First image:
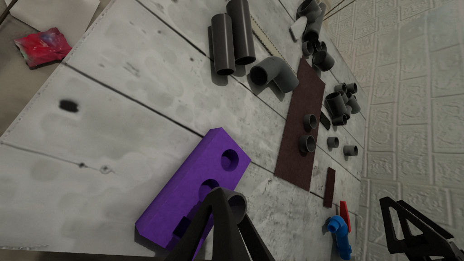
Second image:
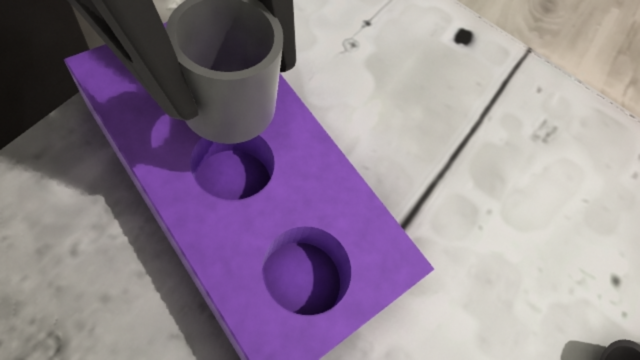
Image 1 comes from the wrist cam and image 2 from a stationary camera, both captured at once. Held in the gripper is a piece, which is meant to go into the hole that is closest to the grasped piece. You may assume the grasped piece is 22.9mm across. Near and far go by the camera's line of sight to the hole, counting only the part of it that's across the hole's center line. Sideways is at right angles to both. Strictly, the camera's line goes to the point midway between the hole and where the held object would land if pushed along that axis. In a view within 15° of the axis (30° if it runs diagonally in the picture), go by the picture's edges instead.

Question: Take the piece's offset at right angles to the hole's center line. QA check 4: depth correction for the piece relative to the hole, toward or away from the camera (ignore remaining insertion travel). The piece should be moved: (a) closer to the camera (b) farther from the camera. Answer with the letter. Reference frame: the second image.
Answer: a
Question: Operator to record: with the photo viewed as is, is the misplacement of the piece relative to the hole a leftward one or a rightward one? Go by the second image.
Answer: Leftward
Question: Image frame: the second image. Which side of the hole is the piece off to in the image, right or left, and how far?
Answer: Left, 1 mm
